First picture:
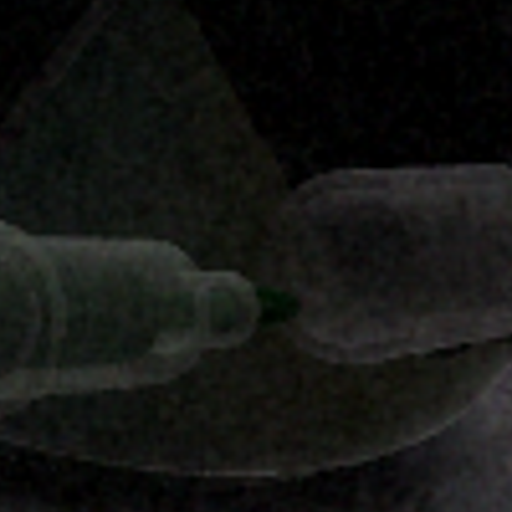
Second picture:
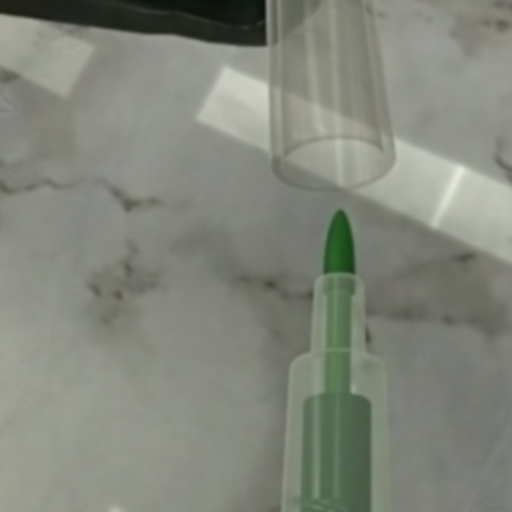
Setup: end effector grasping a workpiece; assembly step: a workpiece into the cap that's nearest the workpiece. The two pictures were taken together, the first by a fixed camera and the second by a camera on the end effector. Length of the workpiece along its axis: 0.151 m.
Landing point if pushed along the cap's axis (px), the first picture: (325, 302)
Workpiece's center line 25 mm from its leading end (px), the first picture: (12, 317)
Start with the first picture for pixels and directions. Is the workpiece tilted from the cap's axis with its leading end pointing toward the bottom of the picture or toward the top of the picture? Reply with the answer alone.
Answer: Down
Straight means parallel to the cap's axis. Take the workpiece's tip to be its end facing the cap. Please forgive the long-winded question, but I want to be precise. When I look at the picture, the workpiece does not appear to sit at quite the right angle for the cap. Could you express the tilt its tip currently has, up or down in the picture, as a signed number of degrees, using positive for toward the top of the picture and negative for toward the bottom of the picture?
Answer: -3°
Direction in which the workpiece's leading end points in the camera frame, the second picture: [0.00, -0.84, 0.54]
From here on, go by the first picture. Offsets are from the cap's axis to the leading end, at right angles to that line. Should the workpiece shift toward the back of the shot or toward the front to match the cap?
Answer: Toward the front
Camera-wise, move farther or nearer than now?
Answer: Nearer
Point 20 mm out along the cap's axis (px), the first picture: (152, 293)
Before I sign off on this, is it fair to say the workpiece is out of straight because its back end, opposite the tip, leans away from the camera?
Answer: Yes
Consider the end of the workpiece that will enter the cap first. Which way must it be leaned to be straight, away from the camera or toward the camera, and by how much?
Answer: Away from the camera, 4°
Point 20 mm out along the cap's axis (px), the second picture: (353, 404)
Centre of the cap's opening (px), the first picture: (345, 267)
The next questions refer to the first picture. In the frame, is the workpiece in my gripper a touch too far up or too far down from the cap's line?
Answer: down
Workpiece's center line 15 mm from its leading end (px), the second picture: (337, 389)
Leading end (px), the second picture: (340, 209)
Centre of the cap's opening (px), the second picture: (333, 164)
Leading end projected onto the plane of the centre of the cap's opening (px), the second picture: (337, 176)
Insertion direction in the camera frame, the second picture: [-0.09, -0.83, 0.55]
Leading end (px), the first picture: (297, 306)
